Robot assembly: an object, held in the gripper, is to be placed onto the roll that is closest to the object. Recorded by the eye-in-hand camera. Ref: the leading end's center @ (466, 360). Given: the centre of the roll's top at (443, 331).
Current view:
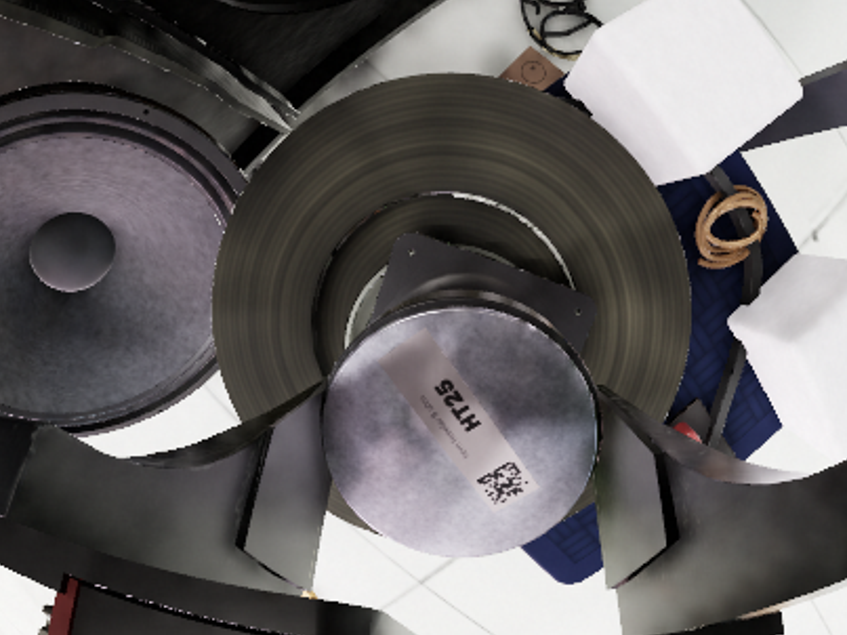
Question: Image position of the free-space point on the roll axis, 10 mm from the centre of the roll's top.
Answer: (442, 336)

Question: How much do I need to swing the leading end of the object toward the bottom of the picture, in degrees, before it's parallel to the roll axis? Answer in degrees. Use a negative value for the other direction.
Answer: 1

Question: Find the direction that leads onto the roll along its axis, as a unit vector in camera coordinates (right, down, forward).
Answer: [0.02, -0.26, 0.97]

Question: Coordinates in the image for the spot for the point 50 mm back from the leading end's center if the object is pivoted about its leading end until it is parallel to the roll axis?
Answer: (464, 397)

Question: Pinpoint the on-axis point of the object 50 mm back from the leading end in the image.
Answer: (463, 400)

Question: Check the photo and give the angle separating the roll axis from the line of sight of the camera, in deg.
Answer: 12°

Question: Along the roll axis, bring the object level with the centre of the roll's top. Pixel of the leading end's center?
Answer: (466, 359)

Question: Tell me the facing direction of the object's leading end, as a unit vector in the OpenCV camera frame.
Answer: [0.03, -0.28, 0.96]

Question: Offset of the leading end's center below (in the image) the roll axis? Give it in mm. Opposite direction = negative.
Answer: 12.5

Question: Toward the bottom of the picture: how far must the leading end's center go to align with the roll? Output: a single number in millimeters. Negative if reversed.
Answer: -12.5
